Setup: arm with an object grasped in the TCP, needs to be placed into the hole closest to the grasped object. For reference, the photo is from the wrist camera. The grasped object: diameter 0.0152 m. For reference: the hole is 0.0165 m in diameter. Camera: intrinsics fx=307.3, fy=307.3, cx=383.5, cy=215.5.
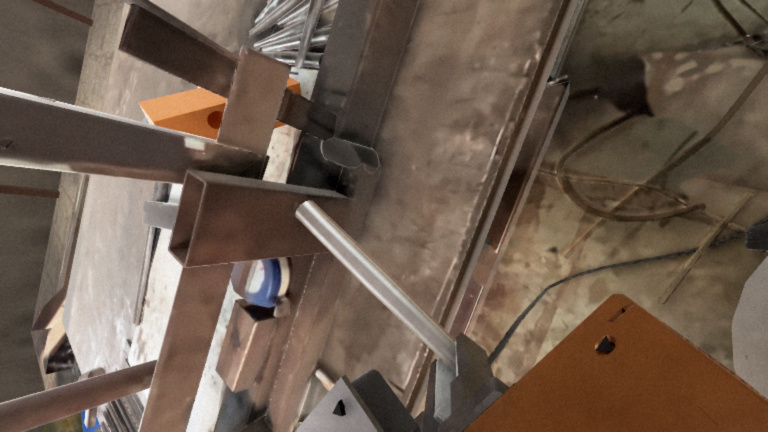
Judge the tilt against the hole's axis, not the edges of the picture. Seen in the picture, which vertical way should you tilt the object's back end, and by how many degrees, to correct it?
Up, 10.5°
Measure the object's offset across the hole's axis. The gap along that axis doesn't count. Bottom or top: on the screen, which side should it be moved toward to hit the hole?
top
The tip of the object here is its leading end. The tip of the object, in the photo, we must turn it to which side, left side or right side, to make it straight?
right
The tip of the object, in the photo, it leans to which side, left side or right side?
left
